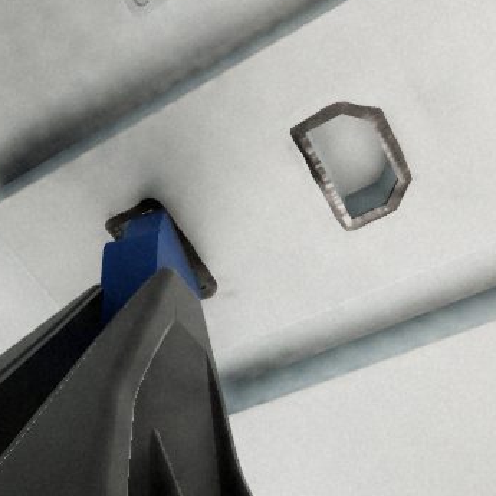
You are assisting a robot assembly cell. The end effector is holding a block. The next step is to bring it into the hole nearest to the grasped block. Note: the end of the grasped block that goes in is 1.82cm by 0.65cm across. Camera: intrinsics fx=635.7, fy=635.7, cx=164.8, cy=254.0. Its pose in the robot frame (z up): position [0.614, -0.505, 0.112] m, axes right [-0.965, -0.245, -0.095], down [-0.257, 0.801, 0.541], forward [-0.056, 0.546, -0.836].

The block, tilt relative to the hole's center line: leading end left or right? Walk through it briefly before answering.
Leading end at (167, 255)
10 mm back along its center line: (157, 288)
If it were straight, that would be at (162, 289)
The difference has a component of 4.8 px left
At about 6.1 px/mm, that's 4.8 / 6.1 = 0.8 mm
Its back end leans asin(0.8 / 10) = 5° that way, so its leading end points right
=> Right

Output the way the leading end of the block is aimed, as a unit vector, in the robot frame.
[-0.08, -0.01, -1.00]

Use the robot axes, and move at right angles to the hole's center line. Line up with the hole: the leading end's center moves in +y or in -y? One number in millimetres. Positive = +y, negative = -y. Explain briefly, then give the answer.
Move right ≈ -0.8 mm, along [-0.99, -0.10, 0.00]
Move away from the camera ≈ 2.5 mm, along [-0.10, 0.99, 0.00]
y: -0.8 × -0.1 + 2.5 × 0.99 = 2.6 mm
=> 2.6

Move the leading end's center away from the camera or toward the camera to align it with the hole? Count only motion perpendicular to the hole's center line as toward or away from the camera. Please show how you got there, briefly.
Leading end at (167, 255), hole at (163, 257)
Gap along the axis ≈ 3.0 mm
Pushed straight in, it lands at (169, 246)
Its miss has a component of 11.4 px toward the camera
Scale that way ≈ 4.6 px/mm
Offset = 11.4 / 4.6 = 2.5 mm
=> Away

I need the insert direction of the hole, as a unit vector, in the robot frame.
[0.00, 0.00, -1.00]

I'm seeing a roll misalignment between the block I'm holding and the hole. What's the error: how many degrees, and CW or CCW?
10° CW

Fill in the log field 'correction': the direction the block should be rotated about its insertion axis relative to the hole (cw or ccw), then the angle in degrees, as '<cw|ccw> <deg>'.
ccw 10

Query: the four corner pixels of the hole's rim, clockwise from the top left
(116, 226), (152, 208), (207, 286), (173, 302)

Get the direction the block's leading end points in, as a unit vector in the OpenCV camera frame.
[0.17, -0.53, 0.83]
